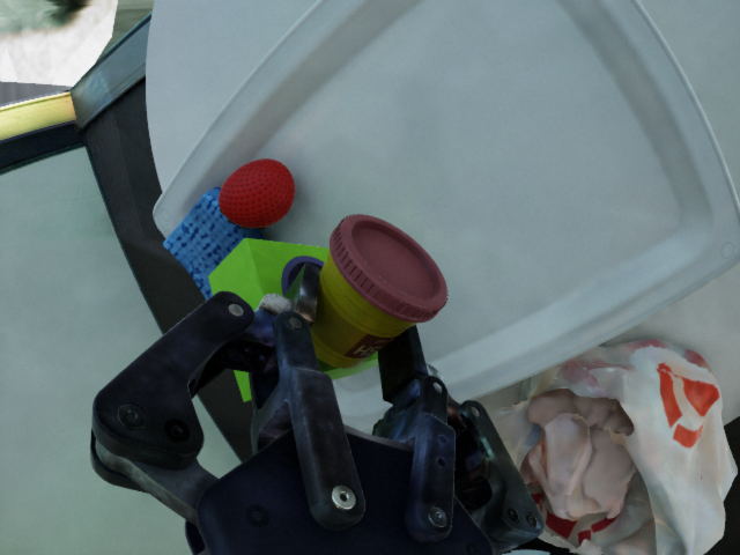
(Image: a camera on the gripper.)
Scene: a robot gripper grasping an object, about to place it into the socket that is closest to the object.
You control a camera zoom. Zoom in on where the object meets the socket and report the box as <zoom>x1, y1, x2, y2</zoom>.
<zoom>200, 270, 480, 550</zoom>
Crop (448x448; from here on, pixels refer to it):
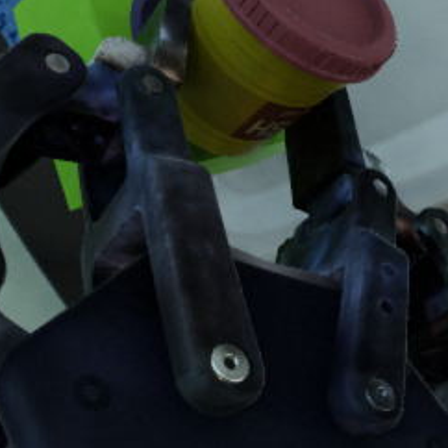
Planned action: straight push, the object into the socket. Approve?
No. Tilt the object's rear end 15 degrees down in the image, pivoting on its leading end. Shift the object 17 mm up in the image and 15 mm farther from the camera. Then push it straight in.
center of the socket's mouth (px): (195,45)
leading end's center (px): (212,103)
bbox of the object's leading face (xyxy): [154, 53, 266, 157]
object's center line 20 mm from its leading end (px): (249,59)
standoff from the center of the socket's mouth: 6 mm
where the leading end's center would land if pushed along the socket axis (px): (198,111)
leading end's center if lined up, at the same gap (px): (208,36)
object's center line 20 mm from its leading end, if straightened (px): (262,74)
